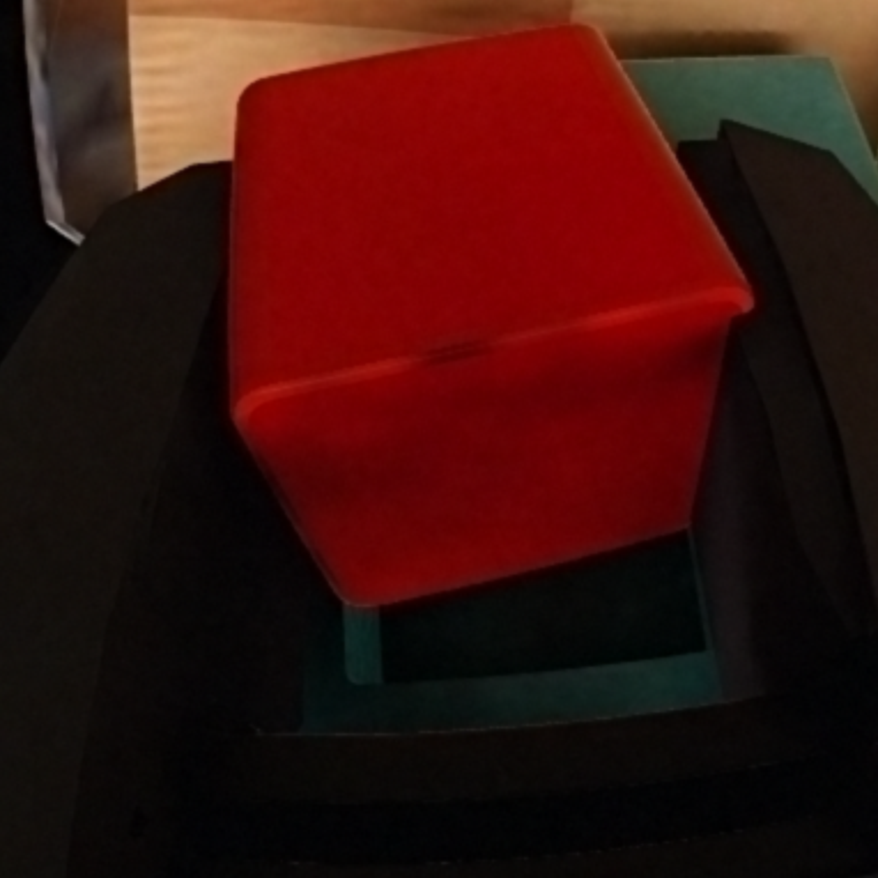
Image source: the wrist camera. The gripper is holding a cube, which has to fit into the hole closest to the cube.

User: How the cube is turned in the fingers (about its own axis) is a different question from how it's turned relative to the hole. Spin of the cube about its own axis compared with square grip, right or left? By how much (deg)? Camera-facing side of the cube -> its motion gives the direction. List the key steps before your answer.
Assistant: Across its leading end, its midline runs from (327, 457) to (642, 385)
Square in the fingers, that would run from (327, 433) to (649, 408)
So it's rolled about 10° right
Answer: right, 10 degrees
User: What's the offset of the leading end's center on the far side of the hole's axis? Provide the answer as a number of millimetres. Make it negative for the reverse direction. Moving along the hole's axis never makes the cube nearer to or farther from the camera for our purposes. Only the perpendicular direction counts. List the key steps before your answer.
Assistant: Leading end at (487, 422), hole at (526, 482)
Gap along the axis ≈ 5.3 mm
Pushed straight in, it lands at (490, 444)
Its miss has a component of 41.9 px farther from the camera
Scale that way ≈ 10.22 px/mm
Offset = 41.9 / 10.22 = 4.1 mm
Answer: 4.1
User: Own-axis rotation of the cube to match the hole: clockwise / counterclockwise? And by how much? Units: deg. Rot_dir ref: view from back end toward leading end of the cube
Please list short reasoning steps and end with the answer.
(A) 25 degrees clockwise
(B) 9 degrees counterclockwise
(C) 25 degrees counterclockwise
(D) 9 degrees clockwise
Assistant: Across its leading end, its midline runs from (327, 457) to (642, 385)
Matched to the hole, that would run from (327, 434) to (649, 406)
So it's rolled about 9° counterclockwise
Answer: D
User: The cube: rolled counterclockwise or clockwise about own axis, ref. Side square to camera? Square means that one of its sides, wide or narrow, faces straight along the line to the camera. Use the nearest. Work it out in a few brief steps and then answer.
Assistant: Across its leading end, its midline runs from (327, 457) to (642, 385)
Square to the camera, that would run from (326, 445) to (646, 396)
So it's rolled about 5° counterclockwise
Answer: counterclockwise
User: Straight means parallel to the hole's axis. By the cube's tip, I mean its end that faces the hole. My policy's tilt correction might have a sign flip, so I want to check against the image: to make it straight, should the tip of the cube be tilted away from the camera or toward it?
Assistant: The tip should be tilted away from the camera.
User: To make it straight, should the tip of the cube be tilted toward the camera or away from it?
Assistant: The tip should be tilted 12° away from the camera.
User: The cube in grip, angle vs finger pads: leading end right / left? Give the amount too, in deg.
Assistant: 0 degrees
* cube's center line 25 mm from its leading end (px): (454, 205)
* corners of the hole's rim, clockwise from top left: (342, 329), (679, 302), (744, 645), (346, 684)
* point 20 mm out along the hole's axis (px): (518, 390)
